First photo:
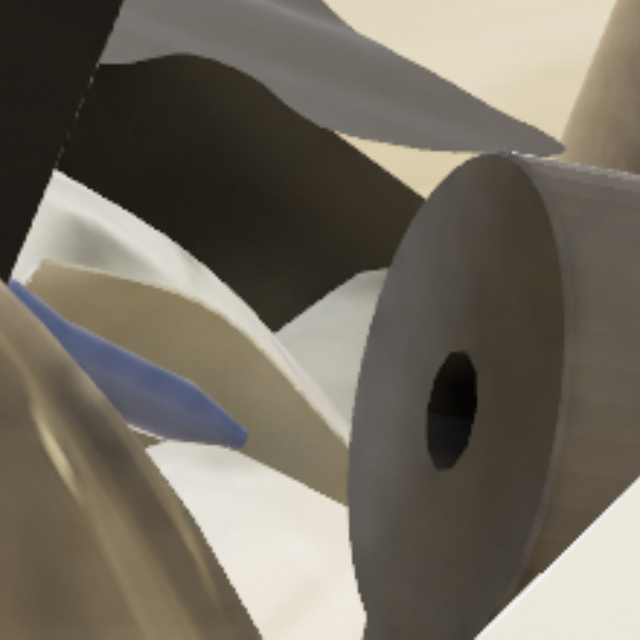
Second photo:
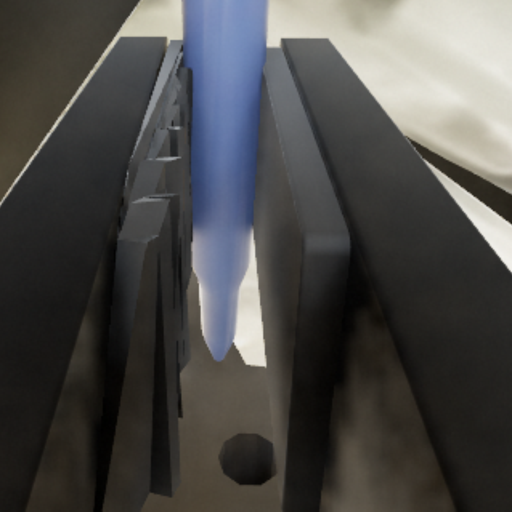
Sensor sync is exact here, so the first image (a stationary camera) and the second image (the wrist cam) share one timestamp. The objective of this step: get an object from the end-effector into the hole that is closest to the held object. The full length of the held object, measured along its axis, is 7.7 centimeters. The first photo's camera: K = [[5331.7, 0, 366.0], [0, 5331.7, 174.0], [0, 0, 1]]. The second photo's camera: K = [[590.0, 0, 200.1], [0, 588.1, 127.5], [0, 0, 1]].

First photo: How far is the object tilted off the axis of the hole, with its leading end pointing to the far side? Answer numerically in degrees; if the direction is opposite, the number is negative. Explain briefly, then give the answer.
If it were straight, the object would be seen about 69° from end-on
It's seen about 63° from end-on
Its tail end leans 69 - 63 = 6° to the near side, so its leading end points to the far side
Answer: 6
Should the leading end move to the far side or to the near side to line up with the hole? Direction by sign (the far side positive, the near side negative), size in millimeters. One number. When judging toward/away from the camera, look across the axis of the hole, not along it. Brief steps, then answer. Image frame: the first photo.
The first photo: leading end at [242, 439], hole at [451, 410]
The second photo: leading end at [218, 356], hole at [249, 458]
Let g be the gap along the axis, d the offset away from the first photo's camera, and s the offset downward in the first photo
s ≈ 5.6 mm
In the first photo it looks 18.5 mm out along the axis: 0.92 g + 0.39 d = 18.5
In the second photo it looks -6.1 mm across the axis (right is positive): 0.83 d - 0.56 s = -6.1
Solving: g = 21.6 mm, d = -3.6 mm
Answer: 3.6
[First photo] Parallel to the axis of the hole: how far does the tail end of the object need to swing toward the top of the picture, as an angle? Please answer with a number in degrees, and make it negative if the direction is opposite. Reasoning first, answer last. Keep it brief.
Leading end at [242, 439]
10 mm back along its center line: [152, 400]
If it were straight, that would be at [140, 423]
The difference has a component of 24.9 px toward the top of the picture
At about 11.04 px/mm, that's 24.9 / 11.04 = 2.3 mm
Its tail end leans asin(2.3 / 10) = 13° that way, so its leading end points toward the bottom of the picture
Answer: -13
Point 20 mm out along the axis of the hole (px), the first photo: [254, 378]
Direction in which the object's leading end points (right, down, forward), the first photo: [0.80, 0.38, 0.46]
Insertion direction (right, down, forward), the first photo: [0.91, 0.16, 0.37]
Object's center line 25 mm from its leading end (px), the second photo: [220, 265]
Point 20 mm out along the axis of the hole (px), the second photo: [251, 376]
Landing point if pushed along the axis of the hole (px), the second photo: [218, 443]
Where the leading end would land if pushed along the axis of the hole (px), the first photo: [456, 472]
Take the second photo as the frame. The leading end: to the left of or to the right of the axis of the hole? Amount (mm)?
6.0 mm left
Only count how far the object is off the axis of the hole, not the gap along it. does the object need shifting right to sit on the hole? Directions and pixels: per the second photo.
yes
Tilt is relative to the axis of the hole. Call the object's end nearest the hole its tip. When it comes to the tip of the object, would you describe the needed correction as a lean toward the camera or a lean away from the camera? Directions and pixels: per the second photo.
Toward
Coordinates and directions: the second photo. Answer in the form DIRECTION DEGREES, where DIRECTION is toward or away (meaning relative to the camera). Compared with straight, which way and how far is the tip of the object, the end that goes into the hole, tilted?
away 15
